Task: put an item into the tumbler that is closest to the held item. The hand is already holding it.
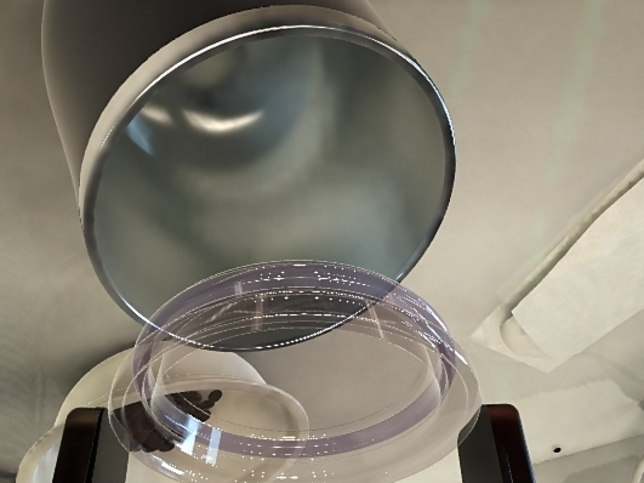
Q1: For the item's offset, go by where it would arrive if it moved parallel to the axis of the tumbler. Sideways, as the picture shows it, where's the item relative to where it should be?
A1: Too far left
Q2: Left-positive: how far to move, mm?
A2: -10 mm
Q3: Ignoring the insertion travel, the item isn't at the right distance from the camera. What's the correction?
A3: Bring it closer to the camera.
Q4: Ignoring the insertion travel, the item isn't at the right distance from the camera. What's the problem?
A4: It's too far from the camera.
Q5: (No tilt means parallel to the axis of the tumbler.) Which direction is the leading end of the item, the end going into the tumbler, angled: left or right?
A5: right
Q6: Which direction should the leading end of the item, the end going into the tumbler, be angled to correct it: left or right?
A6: left
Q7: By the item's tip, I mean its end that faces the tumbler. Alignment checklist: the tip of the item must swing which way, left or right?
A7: left
